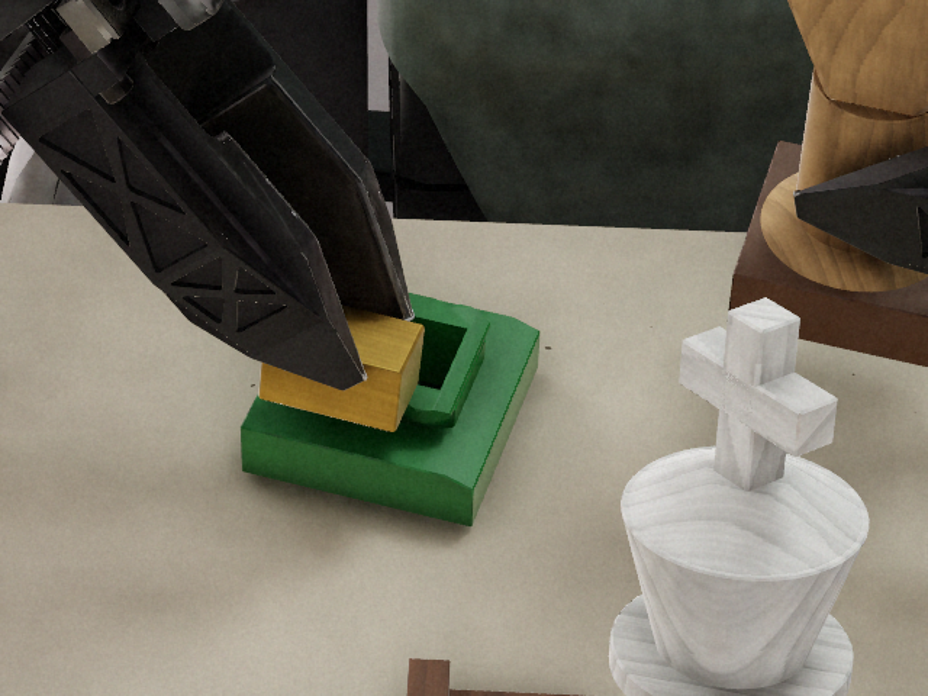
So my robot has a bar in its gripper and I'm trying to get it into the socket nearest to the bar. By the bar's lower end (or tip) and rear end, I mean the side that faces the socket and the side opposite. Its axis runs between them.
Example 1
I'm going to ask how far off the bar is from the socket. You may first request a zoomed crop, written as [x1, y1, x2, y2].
[20, 150, 520, 650]
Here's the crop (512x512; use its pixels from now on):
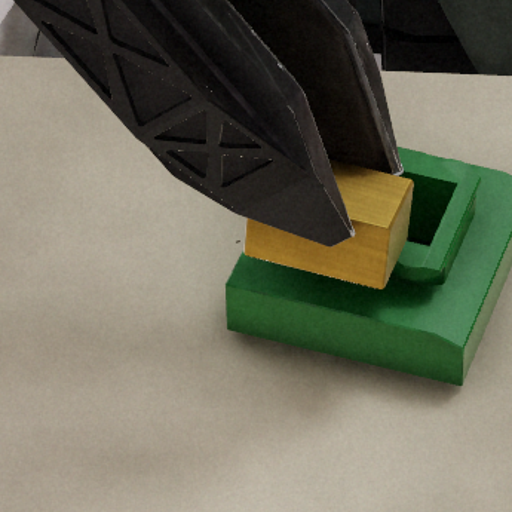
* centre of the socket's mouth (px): (372,198)
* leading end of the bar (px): (325,248)

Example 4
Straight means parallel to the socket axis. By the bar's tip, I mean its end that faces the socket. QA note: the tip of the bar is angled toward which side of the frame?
Left

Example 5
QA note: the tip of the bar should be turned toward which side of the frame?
Right

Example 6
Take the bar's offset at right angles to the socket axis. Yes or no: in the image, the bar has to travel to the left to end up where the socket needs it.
No

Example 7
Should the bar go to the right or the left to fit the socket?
It should go to the right.

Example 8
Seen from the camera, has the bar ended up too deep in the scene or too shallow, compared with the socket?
Too shallow
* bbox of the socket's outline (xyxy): [284, 150, 458, 247]
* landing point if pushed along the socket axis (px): (325,258)

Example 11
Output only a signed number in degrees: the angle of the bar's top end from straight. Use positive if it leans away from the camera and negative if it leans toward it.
5.8
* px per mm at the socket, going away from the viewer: 3.8
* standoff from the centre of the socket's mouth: 2.4 mm
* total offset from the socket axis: 17.8 mm
